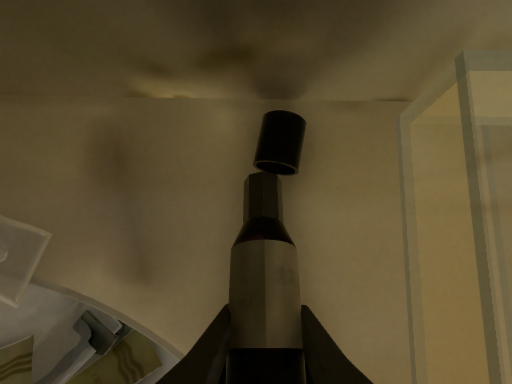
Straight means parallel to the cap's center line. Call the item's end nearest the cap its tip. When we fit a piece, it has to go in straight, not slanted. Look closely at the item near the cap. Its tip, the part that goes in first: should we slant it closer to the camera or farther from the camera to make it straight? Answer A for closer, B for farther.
A
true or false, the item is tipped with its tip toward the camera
false
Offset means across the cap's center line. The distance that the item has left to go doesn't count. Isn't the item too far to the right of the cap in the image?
No
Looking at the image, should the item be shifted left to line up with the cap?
No
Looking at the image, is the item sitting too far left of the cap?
Yes
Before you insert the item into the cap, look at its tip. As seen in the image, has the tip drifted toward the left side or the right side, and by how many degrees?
The left side, 10 degrees
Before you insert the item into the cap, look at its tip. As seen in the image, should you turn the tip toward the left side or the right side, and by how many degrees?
The right side, 10 degrees
